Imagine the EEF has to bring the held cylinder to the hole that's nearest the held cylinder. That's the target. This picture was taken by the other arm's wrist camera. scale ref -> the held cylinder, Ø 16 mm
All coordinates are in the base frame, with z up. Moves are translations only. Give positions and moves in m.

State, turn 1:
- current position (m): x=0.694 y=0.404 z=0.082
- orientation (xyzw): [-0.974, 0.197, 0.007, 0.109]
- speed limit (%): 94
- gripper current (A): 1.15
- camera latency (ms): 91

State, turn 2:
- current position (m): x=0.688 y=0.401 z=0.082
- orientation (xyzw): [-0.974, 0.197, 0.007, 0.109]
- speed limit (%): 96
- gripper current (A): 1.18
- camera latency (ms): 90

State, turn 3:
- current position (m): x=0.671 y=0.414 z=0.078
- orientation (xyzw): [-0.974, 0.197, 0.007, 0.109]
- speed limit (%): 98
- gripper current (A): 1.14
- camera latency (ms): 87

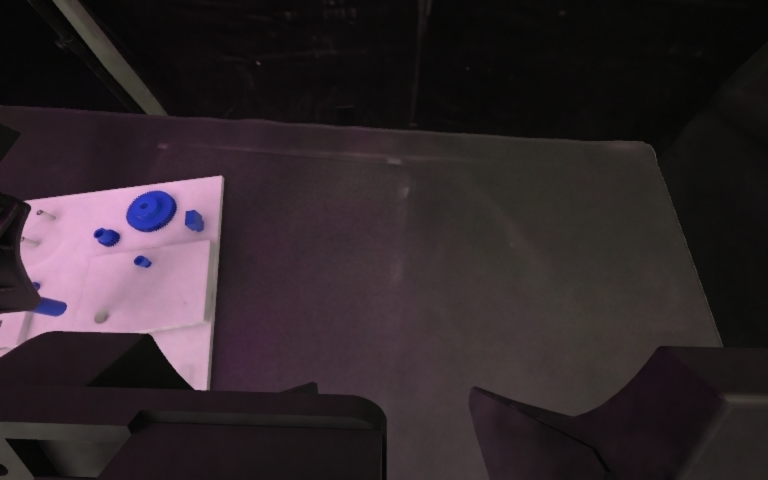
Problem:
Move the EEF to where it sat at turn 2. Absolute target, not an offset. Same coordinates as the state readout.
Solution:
x=0.688 y=0.401 z=0.082

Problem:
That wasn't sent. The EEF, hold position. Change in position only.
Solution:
x=0.000 y=0.000 z=0.000
